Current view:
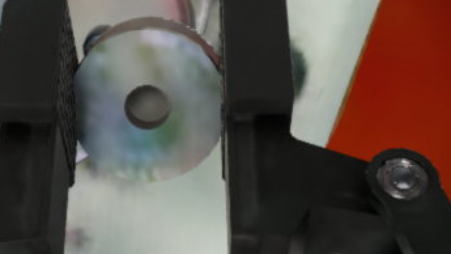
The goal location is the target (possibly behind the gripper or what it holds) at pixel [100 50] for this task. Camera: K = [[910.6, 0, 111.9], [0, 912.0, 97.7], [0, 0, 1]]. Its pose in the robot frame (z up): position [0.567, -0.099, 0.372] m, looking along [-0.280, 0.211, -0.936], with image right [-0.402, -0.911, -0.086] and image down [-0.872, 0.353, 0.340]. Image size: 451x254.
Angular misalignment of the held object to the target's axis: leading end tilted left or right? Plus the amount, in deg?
1 degree right

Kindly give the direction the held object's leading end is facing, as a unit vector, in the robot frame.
[-0.06, 0.02, -1.00]

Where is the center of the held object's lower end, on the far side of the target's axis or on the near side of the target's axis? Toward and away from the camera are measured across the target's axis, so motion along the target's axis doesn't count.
Far side

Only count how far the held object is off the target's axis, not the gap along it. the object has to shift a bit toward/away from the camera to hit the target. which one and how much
toward, 1.5 mm

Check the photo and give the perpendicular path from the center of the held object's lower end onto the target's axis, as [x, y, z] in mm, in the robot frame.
[6.2, 6.0, 0.0]

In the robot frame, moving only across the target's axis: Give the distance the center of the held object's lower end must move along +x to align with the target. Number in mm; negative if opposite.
6.2

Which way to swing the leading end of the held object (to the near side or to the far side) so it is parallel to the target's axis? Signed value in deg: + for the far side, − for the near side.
-4

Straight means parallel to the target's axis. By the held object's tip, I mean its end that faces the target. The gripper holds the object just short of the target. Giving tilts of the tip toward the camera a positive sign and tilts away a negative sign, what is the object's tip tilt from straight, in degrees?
-4°

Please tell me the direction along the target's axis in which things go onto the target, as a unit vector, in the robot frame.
[0.00, 0.00, -1.00]

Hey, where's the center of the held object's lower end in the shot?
[150, 91]

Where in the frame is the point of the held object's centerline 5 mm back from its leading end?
[149, 101]

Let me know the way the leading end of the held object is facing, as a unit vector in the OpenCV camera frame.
[0.09, -0.28, 0.96]

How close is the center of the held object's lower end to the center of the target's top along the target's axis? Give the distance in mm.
8.2 mm

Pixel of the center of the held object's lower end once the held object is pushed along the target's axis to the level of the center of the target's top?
[153, 72]

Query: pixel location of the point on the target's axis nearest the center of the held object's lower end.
[94, 67]

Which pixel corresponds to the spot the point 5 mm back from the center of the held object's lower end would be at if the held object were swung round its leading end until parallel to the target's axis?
[149, 103]
